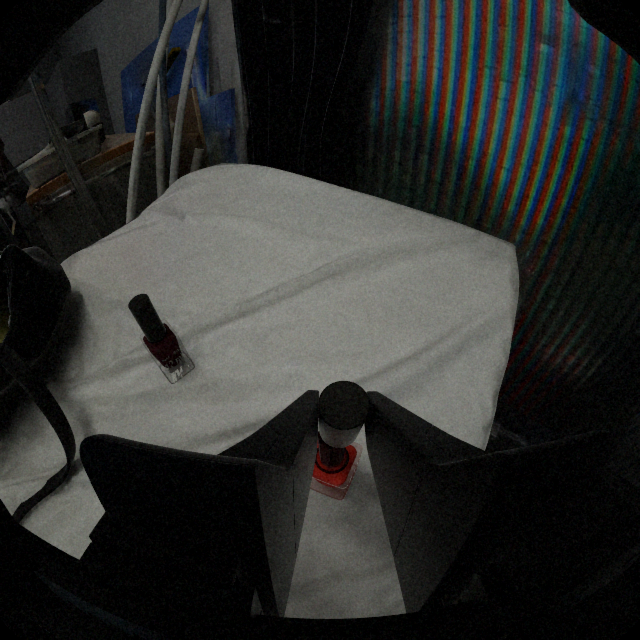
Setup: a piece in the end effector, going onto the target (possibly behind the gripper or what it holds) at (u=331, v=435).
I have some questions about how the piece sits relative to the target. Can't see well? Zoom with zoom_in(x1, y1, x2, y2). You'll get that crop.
zoom_in(270, 340, 410, 480)
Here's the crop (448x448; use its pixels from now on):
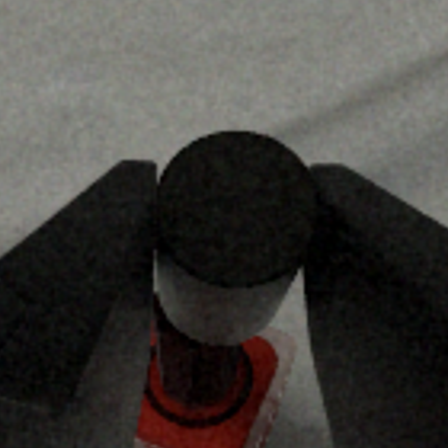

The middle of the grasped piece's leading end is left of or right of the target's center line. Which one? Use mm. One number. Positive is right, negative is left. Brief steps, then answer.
Lower end at (220, 284), target at (197, 306)
Gap along the axis ≈ 3.6 mm
Pushed straight on, it lands at (220, 294)
Its miss has a component of 22.1 px right
Scale that way ≈ 7.4 px/mm
Offset = 22.1 / 7.4 = 3.0 mm
Answer: 3.0

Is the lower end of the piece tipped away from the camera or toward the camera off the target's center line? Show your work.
Lower end at (220, 284)
30 mm back along its center line: (234, 218)
If it were straight, that would be at (227, 175)
The difference has a component of 41.7 px toward the camera
At about 8.31 px/mm, that's 41.7 / 8.31 = 5.0 mm
Its top leans asin(5.0 / 30) = 10° that way, so its lower end points away from the camera
Answer: Away
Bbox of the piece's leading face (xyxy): [157, 224, 284, 345]
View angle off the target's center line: 22°
